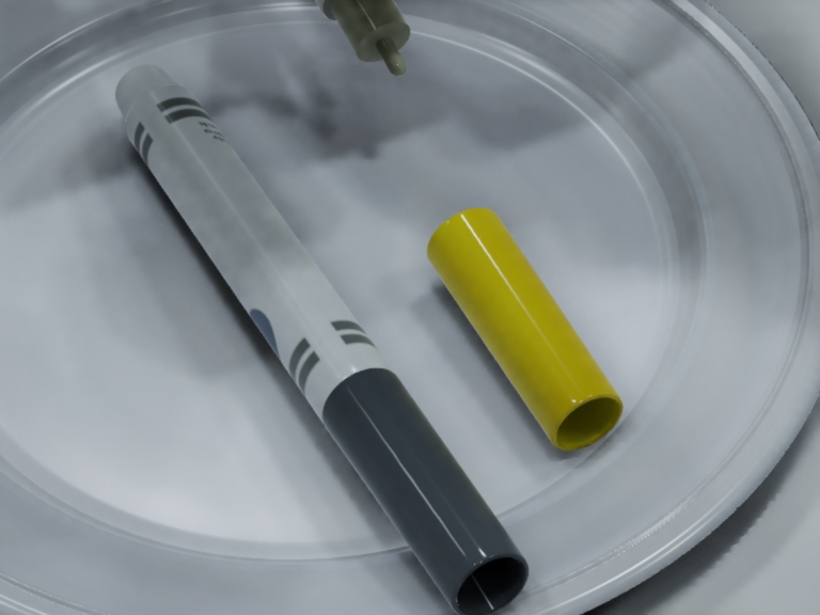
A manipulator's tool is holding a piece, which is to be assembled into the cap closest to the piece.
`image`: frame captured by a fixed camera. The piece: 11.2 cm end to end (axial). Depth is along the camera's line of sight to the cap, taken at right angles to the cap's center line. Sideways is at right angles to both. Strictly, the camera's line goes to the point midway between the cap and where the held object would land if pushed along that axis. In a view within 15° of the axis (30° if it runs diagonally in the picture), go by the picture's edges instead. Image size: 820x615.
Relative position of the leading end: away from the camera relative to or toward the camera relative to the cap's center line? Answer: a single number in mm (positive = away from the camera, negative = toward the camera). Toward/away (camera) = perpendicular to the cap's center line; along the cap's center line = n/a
-2.8
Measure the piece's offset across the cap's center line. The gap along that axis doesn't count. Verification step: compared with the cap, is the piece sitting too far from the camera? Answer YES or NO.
NO
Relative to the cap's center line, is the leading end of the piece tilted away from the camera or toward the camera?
Away
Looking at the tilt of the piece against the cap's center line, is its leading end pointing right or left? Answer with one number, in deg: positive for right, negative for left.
-4
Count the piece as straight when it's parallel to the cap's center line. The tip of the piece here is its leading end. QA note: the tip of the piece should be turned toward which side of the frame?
Right
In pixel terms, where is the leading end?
(401, 74)
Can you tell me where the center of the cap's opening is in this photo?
(463, 238)
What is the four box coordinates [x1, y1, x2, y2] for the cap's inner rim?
[427, 208, 497, 267]
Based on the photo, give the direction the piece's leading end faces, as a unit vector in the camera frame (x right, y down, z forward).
[0.43, 0.79, -0.45]
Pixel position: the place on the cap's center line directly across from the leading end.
(373, 105)
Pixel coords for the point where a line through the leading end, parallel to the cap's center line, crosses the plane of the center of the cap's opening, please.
(492, 206)
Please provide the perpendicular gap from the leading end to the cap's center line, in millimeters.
7.9
